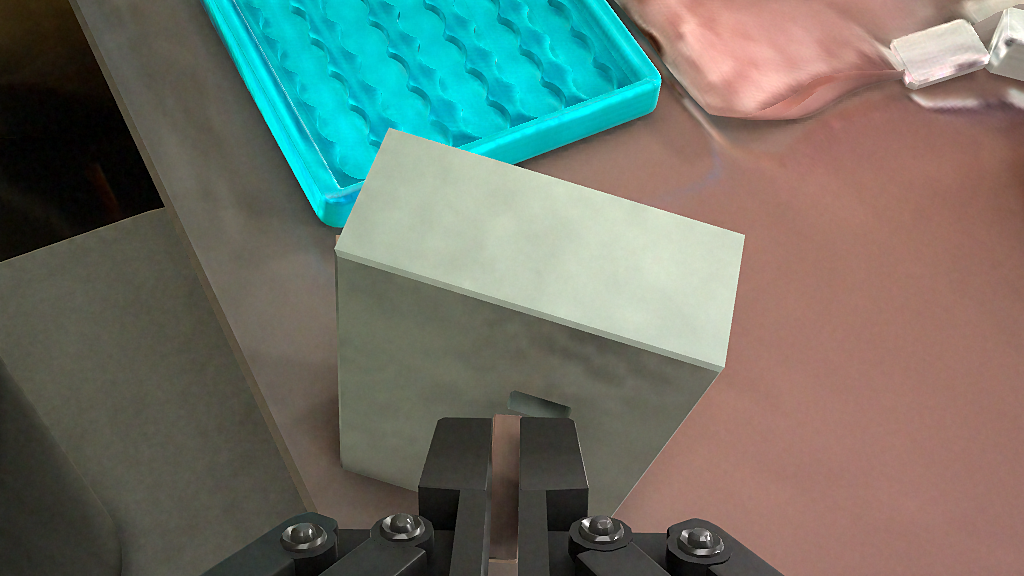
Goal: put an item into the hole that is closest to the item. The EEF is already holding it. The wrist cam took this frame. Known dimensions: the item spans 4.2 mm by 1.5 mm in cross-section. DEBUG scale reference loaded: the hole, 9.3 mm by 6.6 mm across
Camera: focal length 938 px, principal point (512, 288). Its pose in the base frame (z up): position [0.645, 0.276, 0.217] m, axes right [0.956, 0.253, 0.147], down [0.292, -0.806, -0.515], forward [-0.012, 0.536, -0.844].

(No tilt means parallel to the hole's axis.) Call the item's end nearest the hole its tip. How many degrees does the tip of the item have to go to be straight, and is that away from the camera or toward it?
3°, toward the camera

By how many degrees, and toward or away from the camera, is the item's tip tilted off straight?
3 degrees, away from the camera.

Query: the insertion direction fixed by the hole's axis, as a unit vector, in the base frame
[0.00, 1.00, 0.00]

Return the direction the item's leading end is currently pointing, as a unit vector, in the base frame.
[-0.21, 0.98, -0.06]

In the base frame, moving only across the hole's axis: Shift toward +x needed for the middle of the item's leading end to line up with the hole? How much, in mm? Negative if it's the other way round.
+4

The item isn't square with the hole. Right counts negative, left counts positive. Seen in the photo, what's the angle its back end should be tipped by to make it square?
12°

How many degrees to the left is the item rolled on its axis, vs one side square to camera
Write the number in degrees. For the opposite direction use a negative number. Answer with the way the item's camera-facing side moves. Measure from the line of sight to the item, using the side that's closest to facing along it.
-5

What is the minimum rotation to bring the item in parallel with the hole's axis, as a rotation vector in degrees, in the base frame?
[4, 0, -12]

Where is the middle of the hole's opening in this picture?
(538, 408)

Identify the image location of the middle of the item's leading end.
(508, 416)

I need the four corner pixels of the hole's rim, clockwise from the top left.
(511, 389), (573, 408), (564, 425), (505, 407)

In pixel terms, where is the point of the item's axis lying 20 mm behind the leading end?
(502, 549)

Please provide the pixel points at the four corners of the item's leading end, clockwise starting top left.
(494, 413), (522, 415), (521, 420), (493, 417)

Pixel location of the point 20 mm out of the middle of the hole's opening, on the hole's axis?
(503, 536)

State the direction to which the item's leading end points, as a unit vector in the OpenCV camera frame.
[0.04, -0.81, 0.58]

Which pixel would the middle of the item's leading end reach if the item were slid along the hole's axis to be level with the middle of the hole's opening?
(512, 401)

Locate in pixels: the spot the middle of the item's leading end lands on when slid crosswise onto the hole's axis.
(534, 423)
